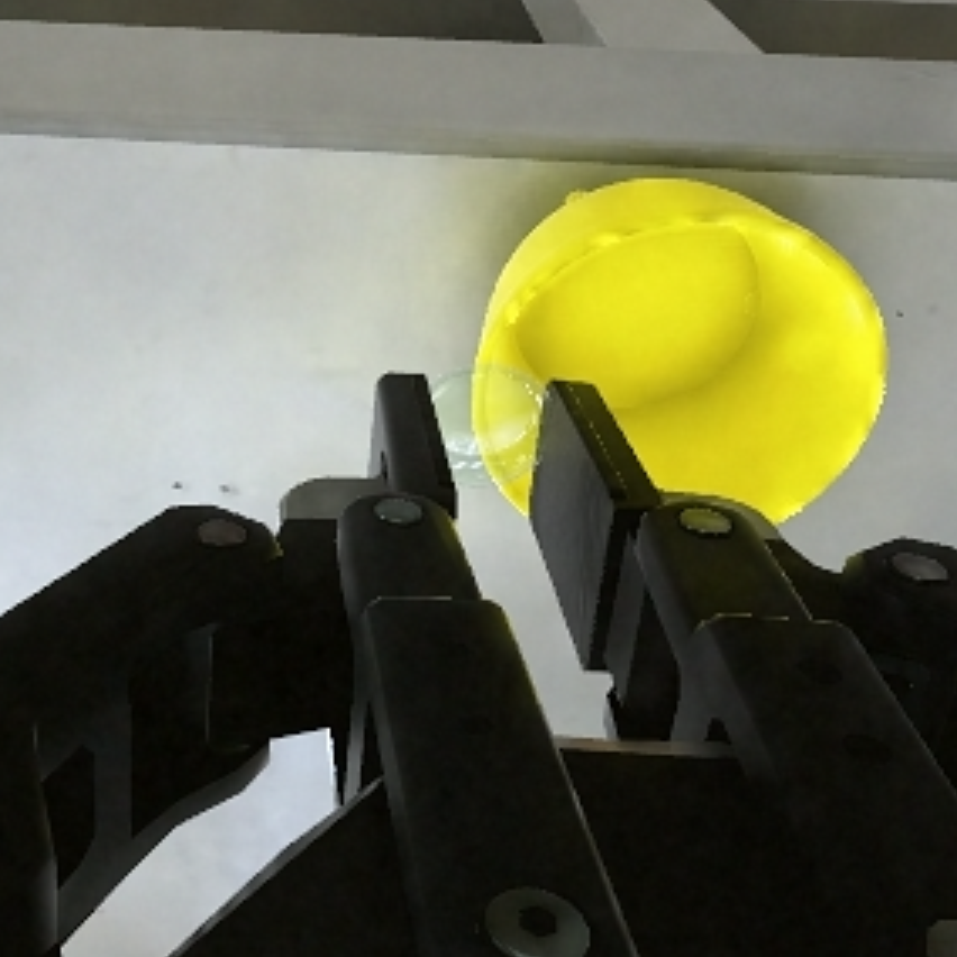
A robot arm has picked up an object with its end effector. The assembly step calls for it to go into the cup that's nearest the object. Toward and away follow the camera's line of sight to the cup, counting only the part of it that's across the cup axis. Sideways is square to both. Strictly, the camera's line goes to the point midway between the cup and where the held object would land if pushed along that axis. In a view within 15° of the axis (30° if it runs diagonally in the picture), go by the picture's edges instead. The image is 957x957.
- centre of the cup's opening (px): (675, 398)
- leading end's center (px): (479, 413)
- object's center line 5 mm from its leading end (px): (483, 436)
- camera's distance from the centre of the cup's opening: 19.5 cm
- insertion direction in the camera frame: [0.08, -0.49, 0.87]
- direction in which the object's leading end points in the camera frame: [0.05, -0.60, 0.80]
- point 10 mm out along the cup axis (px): (691, 434)
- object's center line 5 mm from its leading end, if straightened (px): (482, 432)
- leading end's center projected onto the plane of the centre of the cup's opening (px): (469, 360)
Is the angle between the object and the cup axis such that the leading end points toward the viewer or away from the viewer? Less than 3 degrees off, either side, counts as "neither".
toward
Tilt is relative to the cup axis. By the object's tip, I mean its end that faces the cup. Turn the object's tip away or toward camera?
away
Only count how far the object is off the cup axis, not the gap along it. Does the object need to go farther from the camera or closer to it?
Farther from the camera, by 15.9 mm.
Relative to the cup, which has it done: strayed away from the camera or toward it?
toward
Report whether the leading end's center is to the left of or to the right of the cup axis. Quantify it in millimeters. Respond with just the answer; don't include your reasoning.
left, 26.1 mm
